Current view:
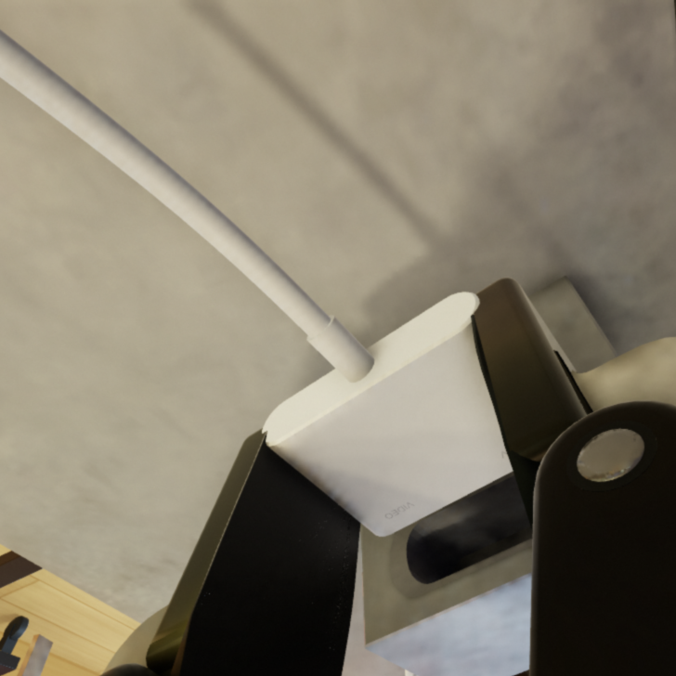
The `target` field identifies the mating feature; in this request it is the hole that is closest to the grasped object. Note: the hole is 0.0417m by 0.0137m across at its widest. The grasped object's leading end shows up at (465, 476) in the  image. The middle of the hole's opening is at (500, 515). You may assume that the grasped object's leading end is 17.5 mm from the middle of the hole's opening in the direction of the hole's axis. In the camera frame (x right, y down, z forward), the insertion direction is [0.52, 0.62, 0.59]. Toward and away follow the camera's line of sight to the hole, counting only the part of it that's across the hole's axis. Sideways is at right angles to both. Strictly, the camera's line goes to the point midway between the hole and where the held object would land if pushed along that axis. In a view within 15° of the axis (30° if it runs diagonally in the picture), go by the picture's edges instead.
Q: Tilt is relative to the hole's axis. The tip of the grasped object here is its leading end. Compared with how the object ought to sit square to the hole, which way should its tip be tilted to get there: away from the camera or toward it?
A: Away from the camera
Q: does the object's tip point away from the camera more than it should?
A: no
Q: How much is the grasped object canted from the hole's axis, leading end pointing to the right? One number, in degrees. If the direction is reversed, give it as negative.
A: +1
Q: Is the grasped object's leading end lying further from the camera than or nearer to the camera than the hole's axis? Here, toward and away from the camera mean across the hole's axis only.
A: Nearer
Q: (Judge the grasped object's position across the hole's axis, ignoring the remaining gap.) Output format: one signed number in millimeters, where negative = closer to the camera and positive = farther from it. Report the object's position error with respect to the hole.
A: -3
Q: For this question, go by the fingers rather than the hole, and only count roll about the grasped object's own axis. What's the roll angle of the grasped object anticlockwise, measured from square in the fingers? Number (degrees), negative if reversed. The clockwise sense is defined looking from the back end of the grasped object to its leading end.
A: -1
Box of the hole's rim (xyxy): [406, 448, 607, 583]
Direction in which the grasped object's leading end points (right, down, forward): [0.56, 0.63, 0.53]
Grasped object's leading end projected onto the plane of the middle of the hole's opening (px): (511, 524)
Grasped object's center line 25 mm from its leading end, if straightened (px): (376, 386)
